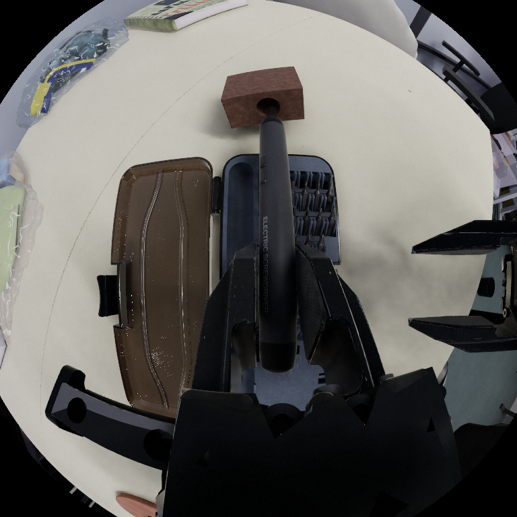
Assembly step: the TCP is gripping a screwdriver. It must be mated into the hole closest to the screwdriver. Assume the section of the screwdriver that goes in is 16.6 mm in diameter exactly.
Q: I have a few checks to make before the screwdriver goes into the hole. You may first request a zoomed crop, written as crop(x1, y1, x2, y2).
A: crop(220, 70, 320, 170)
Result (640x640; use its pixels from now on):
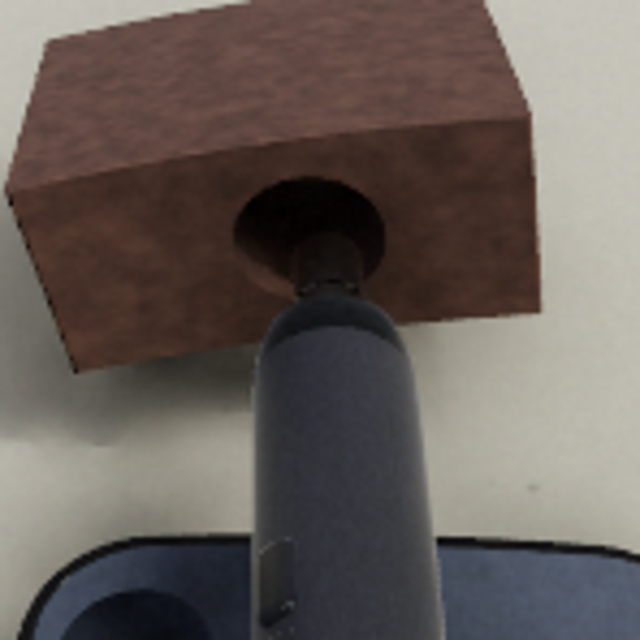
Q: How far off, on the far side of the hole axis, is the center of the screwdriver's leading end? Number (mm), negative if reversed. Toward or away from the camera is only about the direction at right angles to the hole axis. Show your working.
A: Leading end at [326, 256], hole at [309, 240]
Gap along the axis ≈ 4.8 mm
Pushed straight in, it lands at [324, 235]
Its miss has a component of 4.0 px to the near side
Scale that way ≈ 6.96 px/mm
Offset = 4.0 / 6.96 = 0.6 mm
So: -0.6
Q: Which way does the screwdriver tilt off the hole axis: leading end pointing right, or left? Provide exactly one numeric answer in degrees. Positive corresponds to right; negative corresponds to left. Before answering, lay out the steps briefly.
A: Leading end at [326, 256]
50 mm back along its center line: [344, 566]
If it were straight, that would be at [352, 546]
The difference has a component of 8.5 px left
At about 11.48 px/mm, that's 8.5 / 11.48 = 0.7 mm
Its back end leans asin(0.7 / 50) = 1° that way, so its leading end points right
So: +1
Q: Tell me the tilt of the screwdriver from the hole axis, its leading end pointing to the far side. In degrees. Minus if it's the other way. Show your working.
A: If it were straight, the screwdriver would be seen about 32° from end-on
It's seen about 34° from end-on
Its back end leans 34 - 32 = 2° to the far side, so its leading end points to the near side
So: -2
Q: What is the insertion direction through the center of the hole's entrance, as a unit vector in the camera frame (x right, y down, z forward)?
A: [-0.01, -0.95, 0.30]
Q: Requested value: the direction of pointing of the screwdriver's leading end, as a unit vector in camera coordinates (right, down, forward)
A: [0.00, -0.97, 0.25]
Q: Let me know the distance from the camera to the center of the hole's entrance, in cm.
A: 16.4 cm
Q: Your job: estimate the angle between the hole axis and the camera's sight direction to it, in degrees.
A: 31
